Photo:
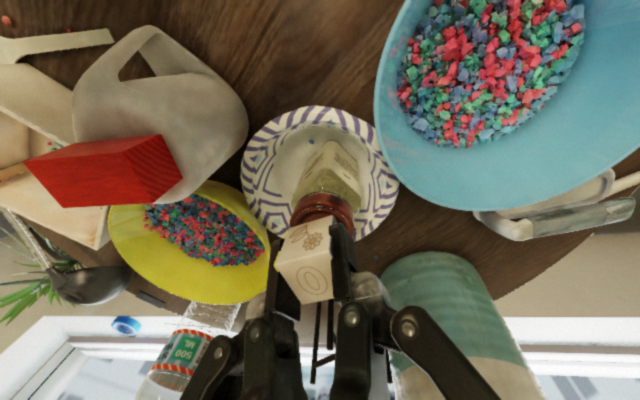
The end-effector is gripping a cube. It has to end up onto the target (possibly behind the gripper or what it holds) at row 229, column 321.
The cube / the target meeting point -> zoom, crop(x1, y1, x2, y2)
crop(240, 160, 400, 320)
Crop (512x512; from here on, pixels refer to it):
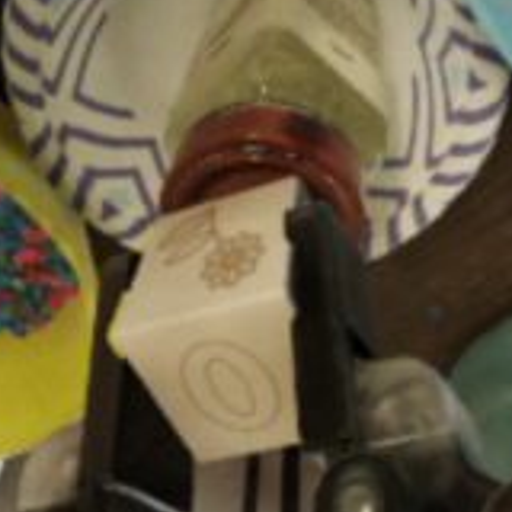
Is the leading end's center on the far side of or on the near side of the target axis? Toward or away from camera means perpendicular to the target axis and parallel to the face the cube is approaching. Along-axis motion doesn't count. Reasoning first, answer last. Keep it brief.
Leading end at (255,259), target at (260,223)
Gap along the axis ≈ 17.7 mm
Pushed straight on, it lands at (264,199)
Its miss has a component of 24.1 px to the near side
Scale that way ≈ 3.72 px/mm
Offset = 24.1 / 3.72 = 6.5 mm
Final answer: Near side
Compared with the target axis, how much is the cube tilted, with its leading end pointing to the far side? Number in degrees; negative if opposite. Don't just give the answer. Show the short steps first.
If it were straight, the cube would be seen about 44° from end-on
It's seen about 40° from end-on
Its tail end leans 44 - 40 = 4° to the near side, so its leading end points to the far side
Final answer: 4
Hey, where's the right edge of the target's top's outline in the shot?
(364,238)
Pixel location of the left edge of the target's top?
(156,208)
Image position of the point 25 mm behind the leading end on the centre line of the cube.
(238,361)
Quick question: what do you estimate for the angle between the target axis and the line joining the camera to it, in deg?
41°
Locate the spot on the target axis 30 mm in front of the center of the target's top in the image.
(244,334)
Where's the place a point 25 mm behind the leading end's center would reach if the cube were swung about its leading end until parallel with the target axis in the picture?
(240,369)
